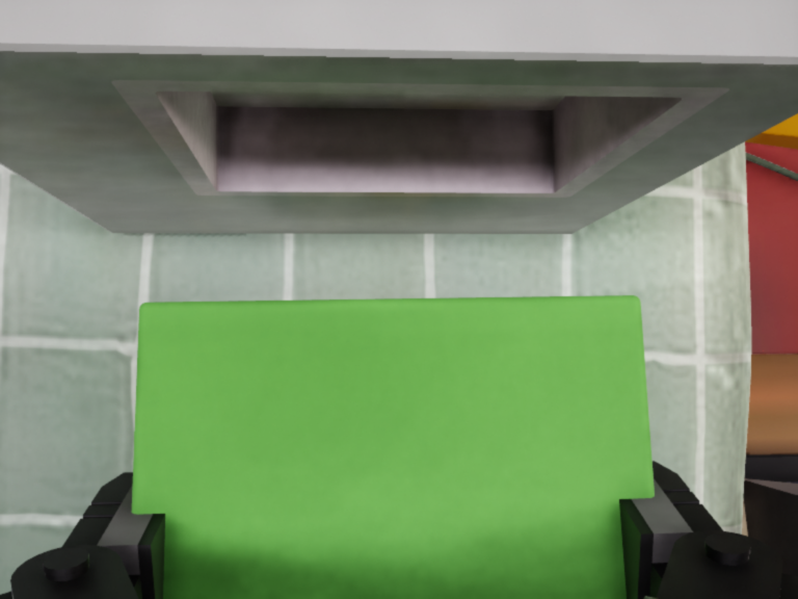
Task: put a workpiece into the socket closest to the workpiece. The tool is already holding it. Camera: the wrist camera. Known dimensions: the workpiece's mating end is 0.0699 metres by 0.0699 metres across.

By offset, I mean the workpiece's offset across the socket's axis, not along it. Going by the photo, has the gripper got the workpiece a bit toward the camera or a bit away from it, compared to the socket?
A bit away from the camera, 5.9 mm.
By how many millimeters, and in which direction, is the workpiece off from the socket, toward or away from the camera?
5.9 mm away from the camera
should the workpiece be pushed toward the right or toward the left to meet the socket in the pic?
toward the right
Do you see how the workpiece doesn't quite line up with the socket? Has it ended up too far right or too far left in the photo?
It's ended up too far left.
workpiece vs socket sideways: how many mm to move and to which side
3.2 mm, right
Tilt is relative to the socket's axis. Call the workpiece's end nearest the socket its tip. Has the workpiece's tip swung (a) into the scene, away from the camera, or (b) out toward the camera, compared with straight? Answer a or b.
a
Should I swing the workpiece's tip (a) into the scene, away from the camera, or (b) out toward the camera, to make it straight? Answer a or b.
b
